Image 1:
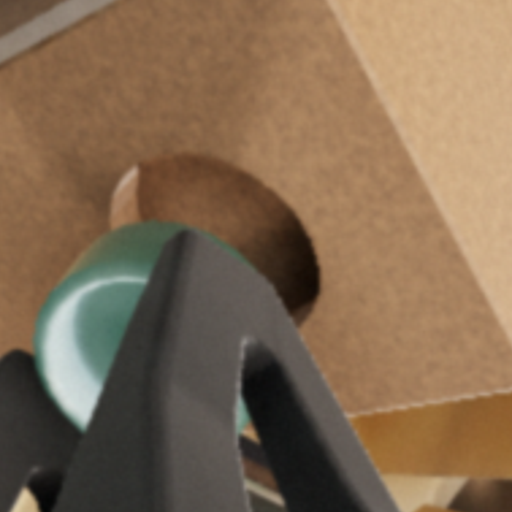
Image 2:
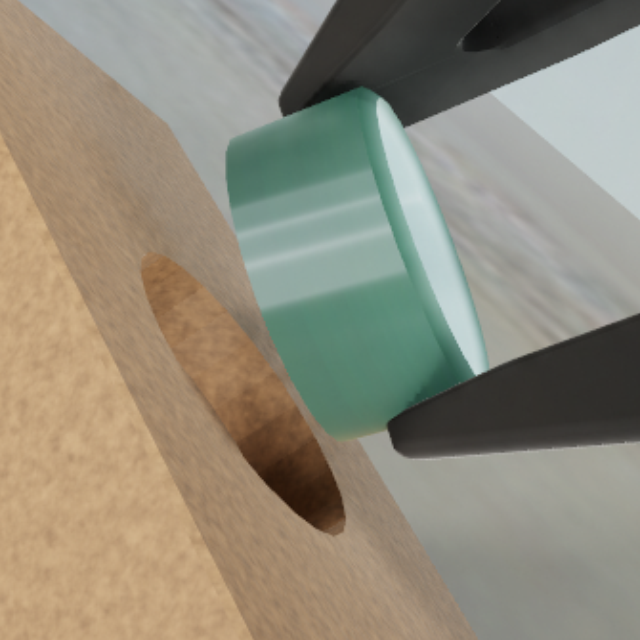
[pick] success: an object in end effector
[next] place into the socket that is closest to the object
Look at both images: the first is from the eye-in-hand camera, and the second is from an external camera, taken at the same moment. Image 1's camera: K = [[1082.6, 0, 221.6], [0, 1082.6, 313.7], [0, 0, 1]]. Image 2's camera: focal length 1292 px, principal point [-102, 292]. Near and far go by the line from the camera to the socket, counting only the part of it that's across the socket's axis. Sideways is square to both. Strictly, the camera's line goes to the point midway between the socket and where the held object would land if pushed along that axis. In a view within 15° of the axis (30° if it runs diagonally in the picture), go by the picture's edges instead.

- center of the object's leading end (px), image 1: [170, 321]
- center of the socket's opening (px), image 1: [211, 254]
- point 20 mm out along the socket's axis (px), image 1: [137, 351]
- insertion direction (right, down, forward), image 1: [0.42, -0.60, 0.68]
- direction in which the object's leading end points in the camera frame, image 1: [0.24, -0.48, 0.84]
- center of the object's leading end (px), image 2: [293, 286]
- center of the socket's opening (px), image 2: [244, 387]
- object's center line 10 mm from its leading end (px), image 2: [410, 247]
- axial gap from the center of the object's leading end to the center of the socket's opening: 8.9 mm
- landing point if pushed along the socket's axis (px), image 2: [208, 342]
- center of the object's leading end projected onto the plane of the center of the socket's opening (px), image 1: [201, 280]
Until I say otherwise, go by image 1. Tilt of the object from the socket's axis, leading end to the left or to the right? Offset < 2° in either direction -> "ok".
left
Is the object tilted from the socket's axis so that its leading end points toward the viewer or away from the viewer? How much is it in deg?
away, 15°
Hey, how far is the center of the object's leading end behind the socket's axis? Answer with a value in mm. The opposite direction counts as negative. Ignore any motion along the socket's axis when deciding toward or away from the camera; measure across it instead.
5.1
